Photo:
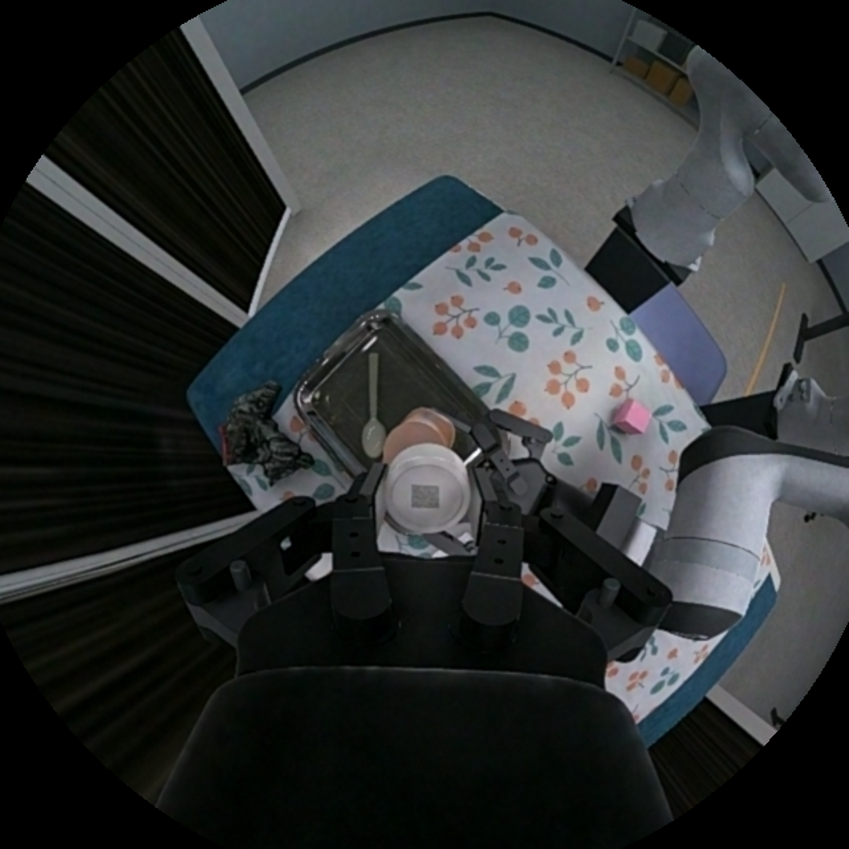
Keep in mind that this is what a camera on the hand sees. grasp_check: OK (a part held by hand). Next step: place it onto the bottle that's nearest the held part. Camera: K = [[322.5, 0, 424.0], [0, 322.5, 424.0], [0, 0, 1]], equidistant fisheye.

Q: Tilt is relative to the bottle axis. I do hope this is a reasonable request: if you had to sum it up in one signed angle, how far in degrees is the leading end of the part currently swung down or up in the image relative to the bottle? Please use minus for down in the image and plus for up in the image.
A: +20°

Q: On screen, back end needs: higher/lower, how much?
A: Higher, 20°

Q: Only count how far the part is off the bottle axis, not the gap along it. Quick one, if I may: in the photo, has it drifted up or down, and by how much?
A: Down, 14.6 mm

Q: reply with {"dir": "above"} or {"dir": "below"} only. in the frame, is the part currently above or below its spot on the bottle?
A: {"dir": "below"}
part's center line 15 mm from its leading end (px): (427, 495)
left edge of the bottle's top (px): (382, 452)
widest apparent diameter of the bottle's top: 63 px
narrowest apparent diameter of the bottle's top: 62 px
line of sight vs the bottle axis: 4°
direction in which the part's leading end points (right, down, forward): [0.02, -0.26, 0.96]

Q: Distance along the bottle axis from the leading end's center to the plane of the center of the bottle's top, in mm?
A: Unclear from nearly end-on: about 8 to 28 mm. A look from the side would settle it.
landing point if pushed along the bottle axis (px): (428, 477)
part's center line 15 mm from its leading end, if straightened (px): (426, 484)
